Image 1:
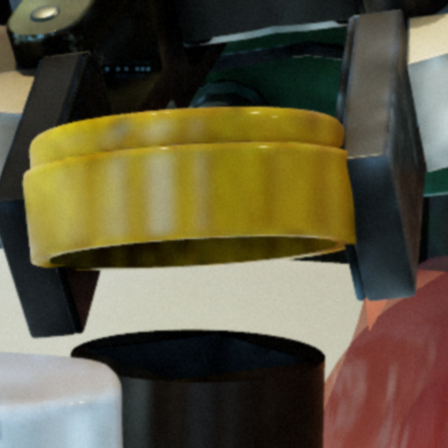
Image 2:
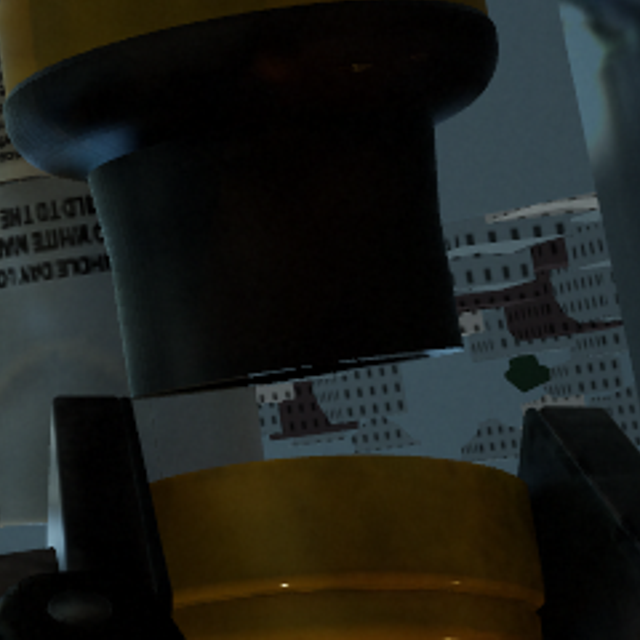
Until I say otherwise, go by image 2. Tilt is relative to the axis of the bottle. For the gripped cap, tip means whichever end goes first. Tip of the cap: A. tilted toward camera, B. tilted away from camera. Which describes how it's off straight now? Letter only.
B
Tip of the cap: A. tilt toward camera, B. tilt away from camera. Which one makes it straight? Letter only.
A
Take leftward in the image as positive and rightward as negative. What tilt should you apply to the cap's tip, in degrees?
4°
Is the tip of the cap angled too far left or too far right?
Too far right
